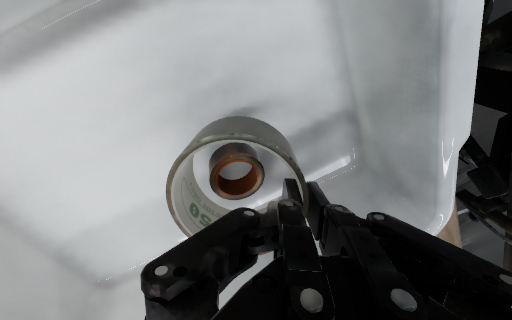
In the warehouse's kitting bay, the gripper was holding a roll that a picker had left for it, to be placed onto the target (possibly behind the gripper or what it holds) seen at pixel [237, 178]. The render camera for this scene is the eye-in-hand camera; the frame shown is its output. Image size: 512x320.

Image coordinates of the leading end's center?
(241, 170)
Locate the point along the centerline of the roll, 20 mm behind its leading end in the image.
(240, 181)
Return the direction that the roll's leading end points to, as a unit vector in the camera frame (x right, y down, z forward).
[0.00, -0.37, 0.93]
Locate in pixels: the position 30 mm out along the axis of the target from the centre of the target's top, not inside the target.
(242, 201)
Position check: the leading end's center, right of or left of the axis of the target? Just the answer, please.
right
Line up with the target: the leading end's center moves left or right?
left
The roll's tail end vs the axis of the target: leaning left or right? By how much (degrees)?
9.5° left
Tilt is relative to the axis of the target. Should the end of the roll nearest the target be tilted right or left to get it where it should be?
left
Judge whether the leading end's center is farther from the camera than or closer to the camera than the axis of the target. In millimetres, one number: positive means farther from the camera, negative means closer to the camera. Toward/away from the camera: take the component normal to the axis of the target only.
-15.7
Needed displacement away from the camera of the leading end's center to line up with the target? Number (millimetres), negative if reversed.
+15.7
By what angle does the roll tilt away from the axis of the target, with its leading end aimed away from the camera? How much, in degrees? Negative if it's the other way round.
+10.8
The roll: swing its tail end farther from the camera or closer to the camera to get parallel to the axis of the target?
farther
